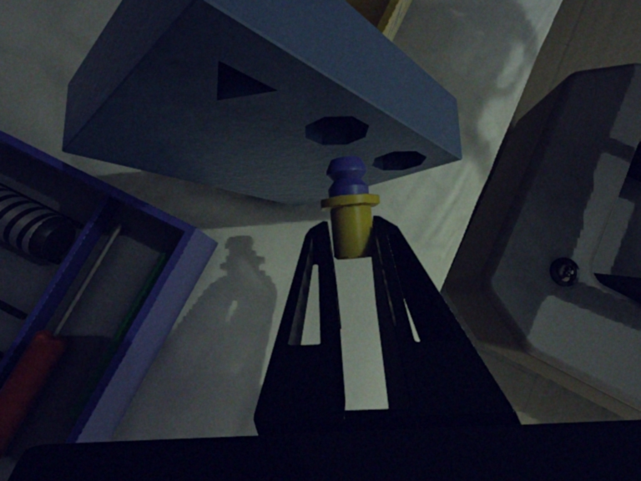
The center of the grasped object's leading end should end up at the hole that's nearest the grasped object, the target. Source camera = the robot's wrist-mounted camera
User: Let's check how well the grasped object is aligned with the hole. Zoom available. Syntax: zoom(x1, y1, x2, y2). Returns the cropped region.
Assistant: zoom(250, 70, 510, 330)
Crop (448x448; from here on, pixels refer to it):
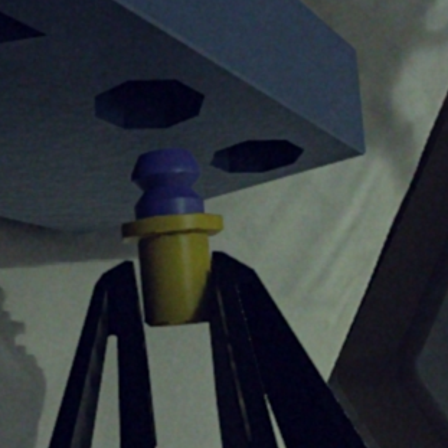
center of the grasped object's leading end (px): (164,155)
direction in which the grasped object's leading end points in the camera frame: [-0.09, -1.00, 0.03]
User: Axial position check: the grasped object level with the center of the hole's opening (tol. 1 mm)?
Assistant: no
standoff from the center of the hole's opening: 7.2 mm
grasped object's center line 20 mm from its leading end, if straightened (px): (168,255)
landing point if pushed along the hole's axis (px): (162,120)
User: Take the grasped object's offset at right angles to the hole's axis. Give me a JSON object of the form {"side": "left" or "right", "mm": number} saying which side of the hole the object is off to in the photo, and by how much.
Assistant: {"side": "right", "mm": 2.7}
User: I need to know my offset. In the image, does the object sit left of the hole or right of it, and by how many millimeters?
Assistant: Right of it, 2.7 mm
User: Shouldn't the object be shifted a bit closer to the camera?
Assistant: Yes
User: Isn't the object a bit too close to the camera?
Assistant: No
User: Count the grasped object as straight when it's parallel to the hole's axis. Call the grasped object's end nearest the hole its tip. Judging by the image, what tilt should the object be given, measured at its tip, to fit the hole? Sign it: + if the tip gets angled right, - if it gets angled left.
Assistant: 3°
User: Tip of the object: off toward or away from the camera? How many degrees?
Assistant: Toward, 8°
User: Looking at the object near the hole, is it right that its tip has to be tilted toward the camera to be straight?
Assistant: No
